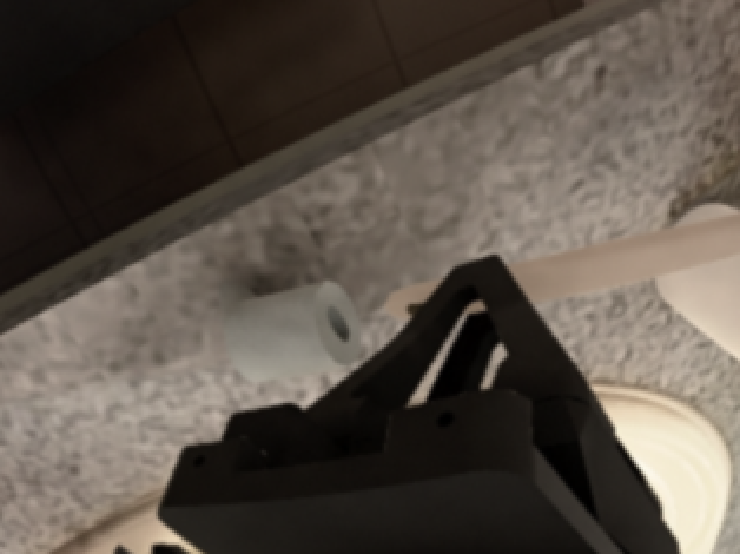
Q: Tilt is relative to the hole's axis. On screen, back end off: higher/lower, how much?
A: Lower, 3°
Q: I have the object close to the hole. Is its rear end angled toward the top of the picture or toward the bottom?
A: Bottom
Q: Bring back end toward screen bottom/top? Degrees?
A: Toward screen top, 3°
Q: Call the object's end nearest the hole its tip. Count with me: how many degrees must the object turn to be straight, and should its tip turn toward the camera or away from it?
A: 10 degrees, toward the camera.
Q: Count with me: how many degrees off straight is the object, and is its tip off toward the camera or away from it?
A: 10 degrees, away from the camera.
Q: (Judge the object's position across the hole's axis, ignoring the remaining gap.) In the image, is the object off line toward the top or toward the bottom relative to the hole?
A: Toward the top
